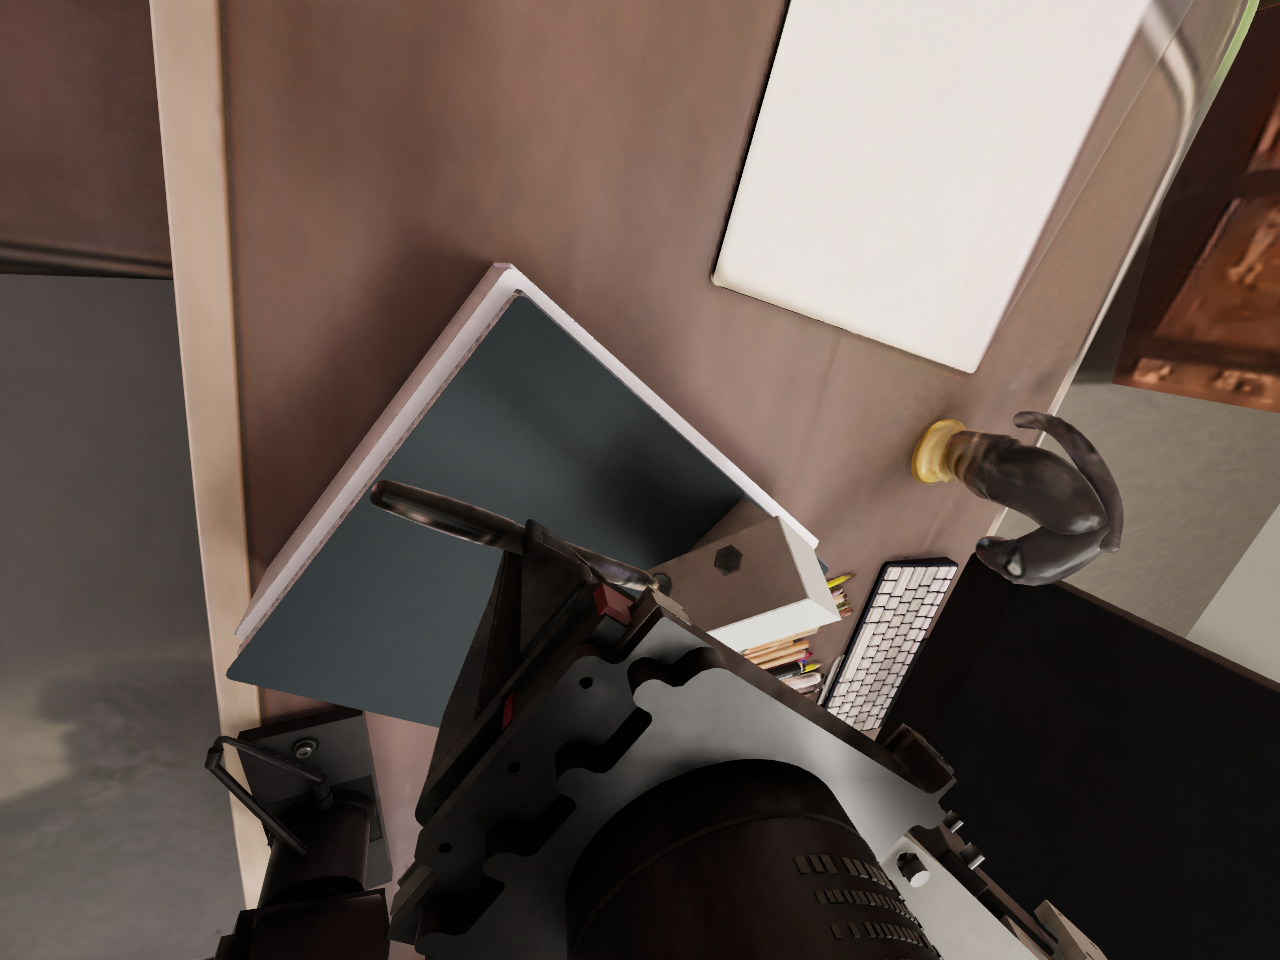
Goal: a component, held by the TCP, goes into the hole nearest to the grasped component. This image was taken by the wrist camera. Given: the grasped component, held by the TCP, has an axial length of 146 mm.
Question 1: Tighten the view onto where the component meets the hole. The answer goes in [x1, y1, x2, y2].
[600, 530, 700, 630]
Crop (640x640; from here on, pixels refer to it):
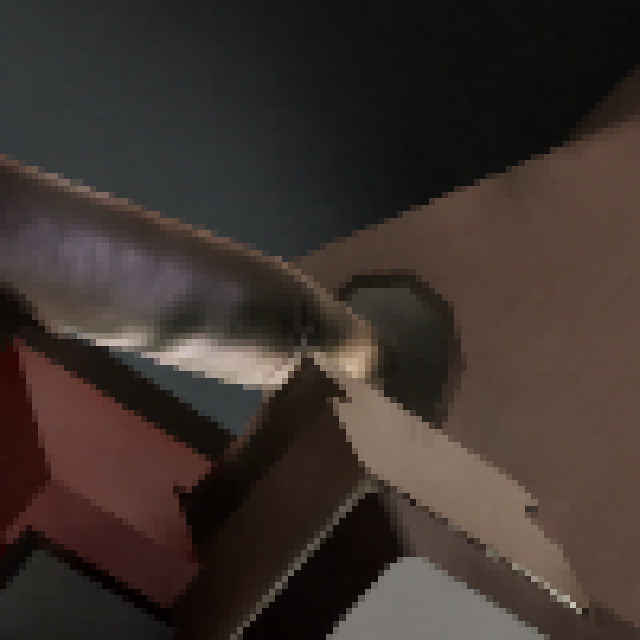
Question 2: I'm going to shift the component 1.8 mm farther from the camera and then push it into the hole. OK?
Yes. It's already straight, so go ahead.
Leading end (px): (376, 361)
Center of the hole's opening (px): (375, 369)
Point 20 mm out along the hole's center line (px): (236, 315)
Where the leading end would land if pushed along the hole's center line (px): (395, 368)
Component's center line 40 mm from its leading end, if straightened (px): (73, 244)
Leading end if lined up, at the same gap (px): (357, 362)
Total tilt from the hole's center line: 2°
